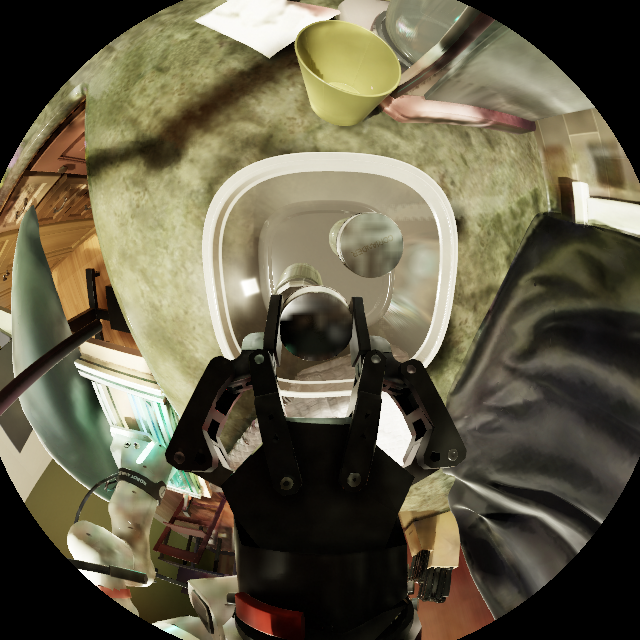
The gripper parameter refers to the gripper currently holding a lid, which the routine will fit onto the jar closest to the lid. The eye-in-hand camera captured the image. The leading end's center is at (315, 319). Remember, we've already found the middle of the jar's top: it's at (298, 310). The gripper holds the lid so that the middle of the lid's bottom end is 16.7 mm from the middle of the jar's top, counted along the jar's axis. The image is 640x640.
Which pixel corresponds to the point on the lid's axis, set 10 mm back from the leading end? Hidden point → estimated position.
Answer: (315, 326)

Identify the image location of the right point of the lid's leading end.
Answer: (351, 320)

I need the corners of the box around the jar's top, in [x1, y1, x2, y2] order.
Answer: [270, 284, 325, 335]

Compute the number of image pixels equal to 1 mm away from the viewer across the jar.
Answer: 1.4

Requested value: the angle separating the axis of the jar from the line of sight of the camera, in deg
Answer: 20°

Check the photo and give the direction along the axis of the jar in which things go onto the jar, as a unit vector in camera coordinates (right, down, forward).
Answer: [-0.05, -0.38, 0.92]

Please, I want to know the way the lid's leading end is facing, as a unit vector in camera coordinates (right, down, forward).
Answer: [-0.04, -0.35, 0.93]

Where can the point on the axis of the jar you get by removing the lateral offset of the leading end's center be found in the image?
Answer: (297, 320)

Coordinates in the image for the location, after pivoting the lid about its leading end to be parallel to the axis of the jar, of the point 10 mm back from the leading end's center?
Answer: (316, 326)

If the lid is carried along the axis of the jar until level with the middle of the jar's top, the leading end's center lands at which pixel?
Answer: (314, 310)

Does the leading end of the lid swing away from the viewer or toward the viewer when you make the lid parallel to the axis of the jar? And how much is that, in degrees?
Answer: Toward, 2°

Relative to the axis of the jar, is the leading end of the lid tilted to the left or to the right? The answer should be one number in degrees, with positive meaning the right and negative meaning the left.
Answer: +1

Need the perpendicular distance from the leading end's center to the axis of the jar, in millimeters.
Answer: 11 mm
